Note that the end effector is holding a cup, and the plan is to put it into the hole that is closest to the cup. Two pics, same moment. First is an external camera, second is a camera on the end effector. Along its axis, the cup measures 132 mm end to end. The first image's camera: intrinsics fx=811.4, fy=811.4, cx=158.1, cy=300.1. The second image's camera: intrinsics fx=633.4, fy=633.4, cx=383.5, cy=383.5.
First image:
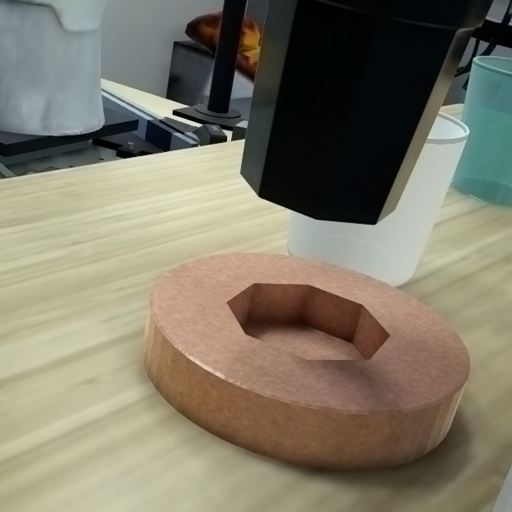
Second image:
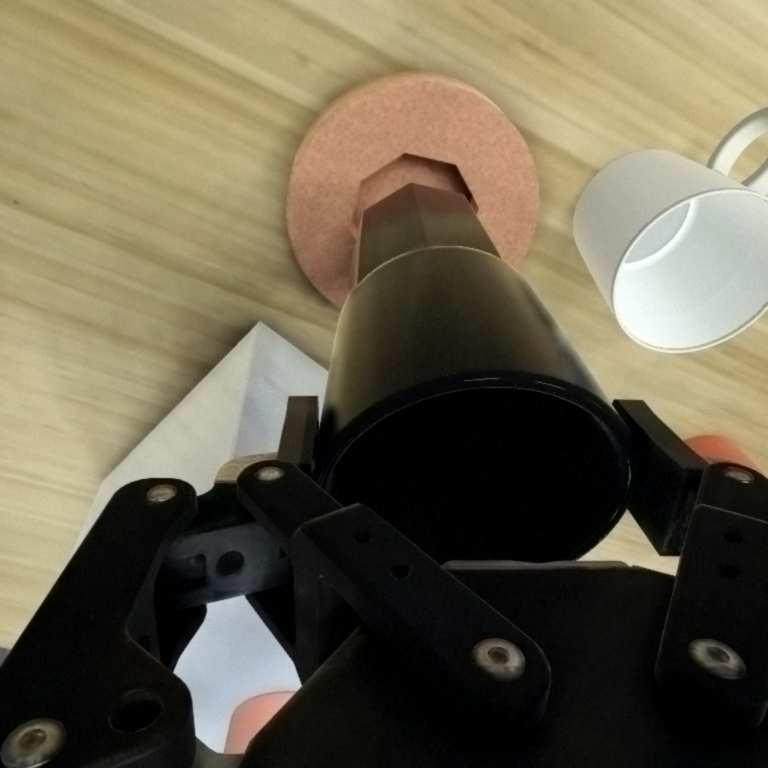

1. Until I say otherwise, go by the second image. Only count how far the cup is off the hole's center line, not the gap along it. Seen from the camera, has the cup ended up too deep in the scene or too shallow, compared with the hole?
Too shallow

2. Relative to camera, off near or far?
Near

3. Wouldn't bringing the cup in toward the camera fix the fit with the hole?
No

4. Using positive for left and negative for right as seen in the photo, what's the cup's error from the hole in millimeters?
+1.0 mm

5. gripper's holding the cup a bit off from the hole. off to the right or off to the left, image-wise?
to the left

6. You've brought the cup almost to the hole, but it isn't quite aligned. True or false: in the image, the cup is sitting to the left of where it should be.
True

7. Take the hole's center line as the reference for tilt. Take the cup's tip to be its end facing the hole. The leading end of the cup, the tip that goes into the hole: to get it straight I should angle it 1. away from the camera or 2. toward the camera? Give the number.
1

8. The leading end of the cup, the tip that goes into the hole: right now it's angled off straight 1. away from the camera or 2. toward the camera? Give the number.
2
